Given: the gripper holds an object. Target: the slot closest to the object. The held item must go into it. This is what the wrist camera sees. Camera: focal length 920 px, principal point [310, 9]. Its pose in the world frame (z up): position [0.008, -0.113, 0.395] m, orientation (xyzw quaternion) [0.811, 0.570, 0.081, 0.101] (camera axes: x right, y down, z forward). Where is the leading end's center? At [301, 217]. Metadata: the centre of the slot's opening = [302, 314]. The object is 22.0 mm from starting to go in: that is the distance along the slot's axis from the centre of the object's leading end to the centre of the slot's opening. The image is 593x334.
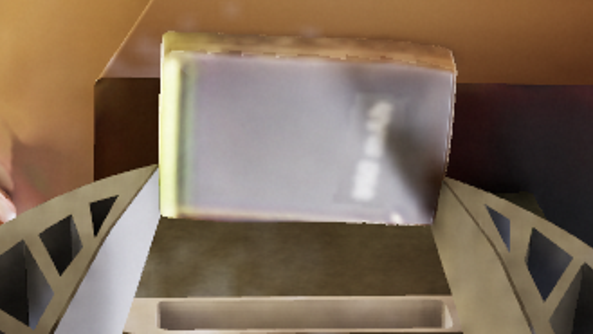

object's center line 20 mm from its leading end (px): [301, 130]
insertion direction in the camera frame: [0.00, 0.97, 0.26]
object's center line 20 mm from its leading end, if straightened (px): [300, 125]
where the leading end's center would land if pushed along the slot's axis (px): [301, 313]

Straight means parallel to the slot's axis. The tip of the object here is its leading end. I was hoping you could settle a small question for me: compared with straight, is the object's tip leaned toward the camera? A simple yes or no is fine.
No

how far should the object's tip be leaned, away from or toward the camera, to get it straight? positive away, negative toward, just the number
-7.1°

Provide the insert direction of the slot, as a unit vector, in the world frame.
[0.94, -0.33, 0.00]

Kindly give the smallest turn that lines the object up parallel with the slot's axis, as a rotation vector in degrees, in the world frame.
[-2, -7, 0]

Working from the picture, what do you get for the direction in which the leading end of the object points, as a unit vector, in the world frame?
[0.93, -0.34, -0.12]

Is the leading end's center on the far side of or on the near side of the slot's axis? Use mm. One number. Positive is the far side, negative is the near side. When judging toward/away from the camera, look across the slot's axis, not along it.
0

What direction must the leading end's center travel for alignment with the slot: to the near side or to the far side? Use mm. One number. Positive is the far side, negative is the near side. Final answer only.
0
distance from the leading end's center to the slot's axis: 0 mm
